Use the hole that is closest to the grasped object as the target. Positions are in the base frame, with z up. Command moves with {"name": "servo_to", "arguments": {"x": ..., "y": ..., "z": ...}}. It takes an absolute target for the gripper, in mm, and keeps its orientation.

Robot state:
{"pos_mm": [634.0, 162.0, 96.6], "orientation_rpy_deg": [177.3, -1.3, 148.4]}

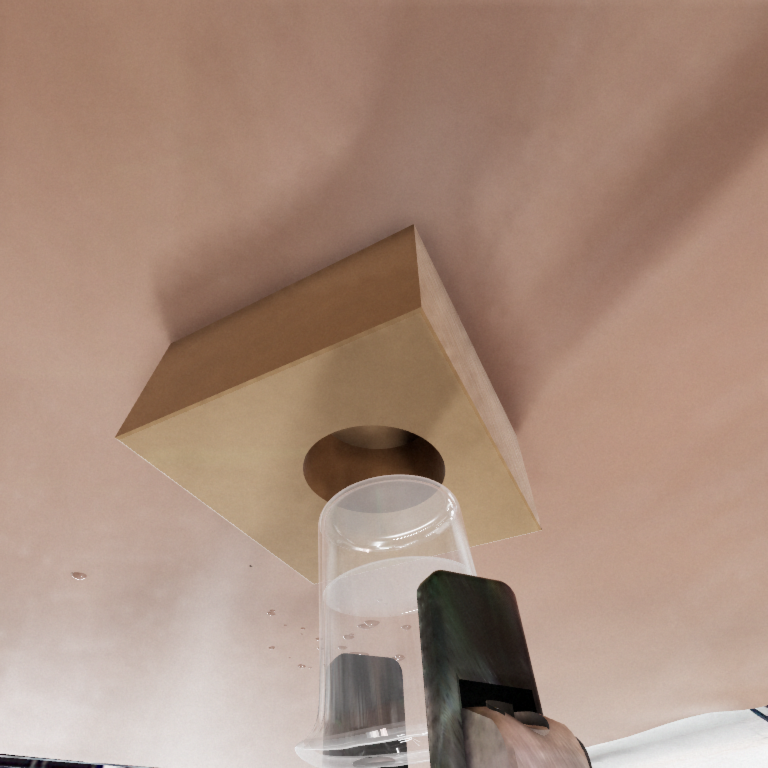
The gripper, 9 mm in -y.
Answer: {"name": "servo_to", "arguments": {"x": 634.0, "y": 153.0, "z": 96.6}}
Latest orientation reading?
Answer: [177.3, -1.3, 148.4]
